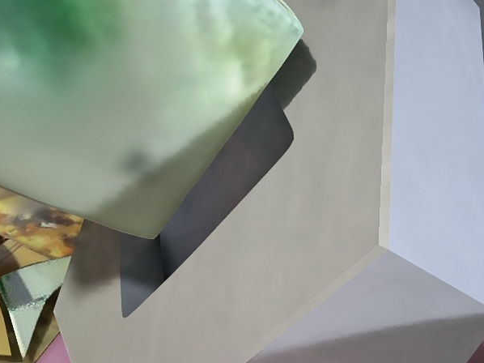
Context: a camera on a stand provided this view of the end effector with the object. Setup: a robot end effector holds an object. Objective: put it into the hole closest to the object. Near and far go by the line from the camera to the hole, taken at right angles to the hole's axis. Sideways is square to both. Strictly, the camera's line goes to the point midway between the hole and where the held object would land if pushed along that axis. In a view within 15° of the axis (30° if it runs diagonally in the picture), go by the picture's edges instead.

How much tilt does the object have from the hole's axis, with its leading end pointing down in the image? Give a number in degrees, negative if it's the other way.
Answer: -3
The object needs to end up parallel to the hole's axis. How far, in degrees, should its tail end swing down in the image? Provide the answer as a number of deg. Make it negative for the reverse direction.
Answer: -3
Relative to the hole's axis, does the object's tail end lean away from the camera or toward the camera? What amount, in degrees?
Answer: 3 degrees away
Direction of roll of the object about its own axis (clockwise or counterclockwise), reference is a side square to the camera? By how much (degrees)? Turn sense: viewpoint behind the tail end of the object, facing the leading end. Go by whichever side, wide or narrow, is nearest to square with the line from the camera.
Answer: 17 degrees clockwise
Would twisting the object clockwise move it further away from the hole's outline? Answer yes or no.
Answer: No
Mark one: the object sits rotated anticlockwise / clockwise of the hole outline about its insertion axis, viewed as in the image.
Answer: anticlockwise
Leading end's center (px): (205, 89)
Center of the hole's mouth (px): (183, 158)
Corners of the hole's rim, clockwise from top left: (237, 15), (299, 144), (119, 327), (119, 165)
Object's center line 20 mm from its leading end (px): (145, 55)
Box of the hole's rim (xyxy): [119, 15, 299, 327]
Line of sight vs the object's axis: 71 degrees
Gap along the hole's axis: 0.0057 m
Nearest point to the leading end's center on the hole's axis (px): (168, 149)
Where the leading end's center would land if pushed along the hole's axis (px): (220, 99)
